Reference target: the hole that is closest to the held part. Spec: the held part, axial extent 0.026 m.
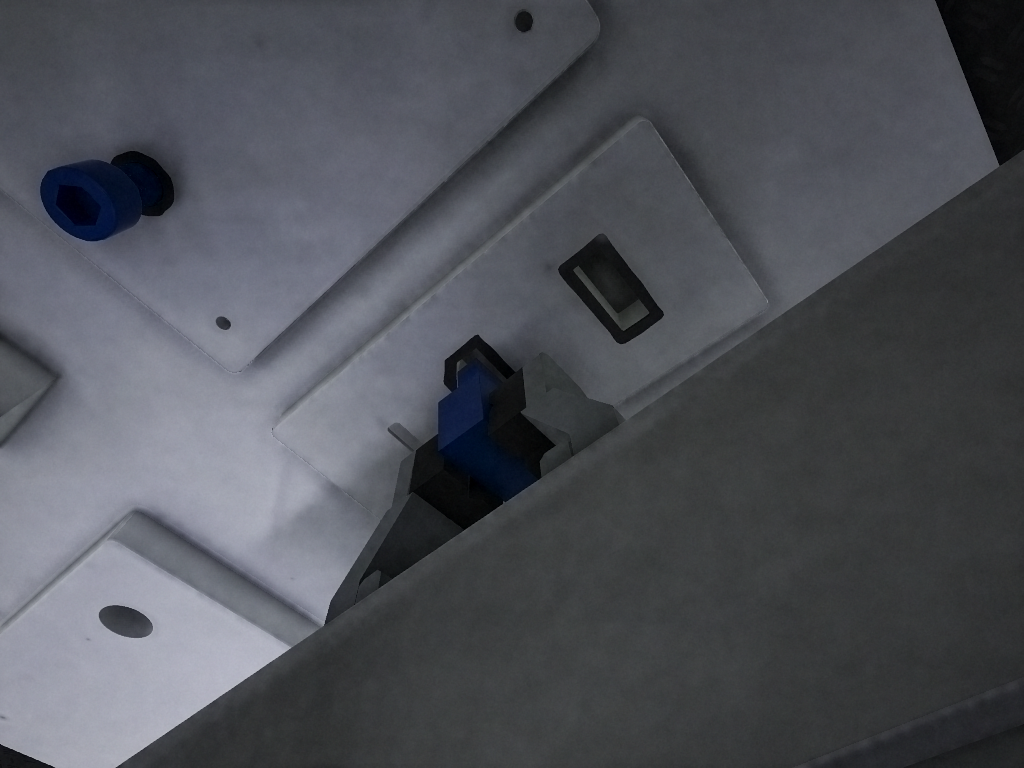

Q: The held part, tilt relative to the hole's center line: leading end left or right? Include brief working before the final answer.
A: Leading end at (486, 388)
20 mm back along its center line: (493, 443)
If it were straight, that would be at (479, 438)
The difference has a component of 14.3 px right
At about 4.77 px/mm, that's 14.3 / 4.77 = 3.0 mm
Its back end leans asin(3.0 / 20) = 9° that way, so its leading end points left
Final answer: left
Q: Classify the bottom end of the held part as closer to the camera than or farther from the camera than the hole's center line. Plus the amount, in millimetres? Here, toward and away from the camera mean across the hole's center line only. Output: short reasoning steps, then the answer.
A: Leading end at (486, 388), hole at (486, 385)
Gap along the axis ≈ 1.6 mm
Pushed straight in, it lands at (487, 384)
Its miss has a component of 1.1 px closer to the camera
Scale that way ≈ 3.51 px/mm
Offset = 1.1 / 3.51 = 0.3 mm
Final answer: closer, 0.3 mm
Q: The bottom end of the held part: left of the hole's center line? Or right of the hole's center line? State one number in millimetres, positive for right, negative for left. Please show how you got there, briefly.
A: Leading end at (486, 388), hole at (486, 385)
Gap along the axis ≈ 1.6 mm
Pushed straight in, it lands at (487, 384)
Its miss has a component of 0.5 px right
Scale that way ≈ 4.13 px/mm
Offset = 0.5 / 4.13 = 0.1 mm
Final answer: +0.1
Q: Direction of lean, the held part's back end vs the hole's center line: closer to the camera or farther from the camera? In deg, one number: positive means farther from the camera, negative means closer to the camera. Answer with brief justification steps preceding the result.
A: Leading end at (486, 388)
20 mm back along its center line: (493, 443)
If it were straight, that would be at (479, 438)
The difference has a component of 4.2 px farther from the camera
At about 3.81 px/mm, that's 4.2 / 3.81 = 1.1 mm
Its back end leans asin(1.1 / 20) = 3° that way, so its leading end points closer to the camera
Final answer: +3
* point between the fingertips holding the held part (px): (494, 422)
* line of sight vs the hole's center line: 32 degrees
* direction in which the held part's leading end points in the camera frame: [-0.11, -0.58, 0.81]
